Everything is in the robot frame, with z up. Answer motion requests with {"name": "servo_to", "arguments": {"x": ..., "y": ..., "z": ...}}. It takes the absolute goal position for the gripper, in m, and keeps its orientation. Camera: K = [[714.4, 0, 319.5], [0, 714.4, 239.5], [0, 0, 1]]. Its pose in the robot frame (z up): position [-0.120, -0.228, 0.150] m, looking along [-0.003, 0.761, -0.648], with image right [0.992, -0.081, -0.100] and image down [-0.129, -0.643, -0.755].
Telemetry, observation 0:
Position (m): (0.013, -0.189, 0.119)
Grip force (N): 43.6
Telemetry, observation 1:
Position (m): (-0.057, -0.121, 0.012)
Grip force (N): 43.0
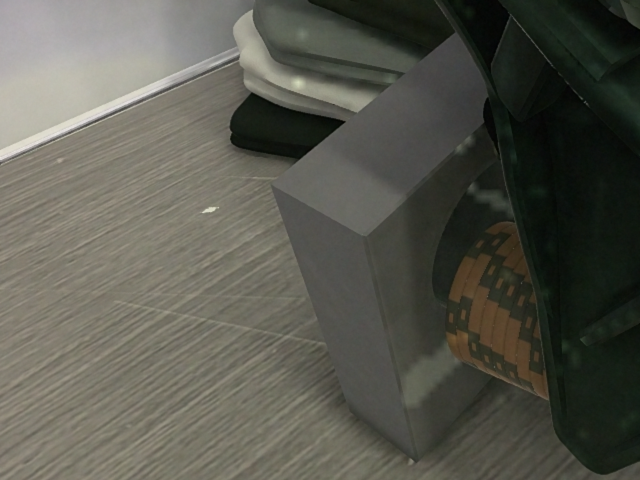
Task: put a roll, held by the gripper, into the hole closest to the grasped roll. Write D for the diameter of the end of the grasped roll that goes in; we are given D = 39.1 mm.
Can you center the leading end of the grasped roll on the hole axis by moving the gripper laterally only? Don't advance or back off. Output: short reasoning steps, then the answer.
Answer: Now at (-0.057, -0.121, 0.012)
Move by (0.003, 0.002, 0.015)
x: -0.057 + 0.003 = -0.054
y: -0.121 + 0.002 = -0.119
z: 0.012 + 0.015 = 0.027
Answer: {"name": "servo_to", "arguments": {"x": -0.054, "y": -0.119, "z": 0.027}}

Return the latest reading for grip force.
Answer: 43.0 N

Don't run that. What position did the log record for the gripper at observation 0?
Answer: (0.013, -0.189, 0.119)
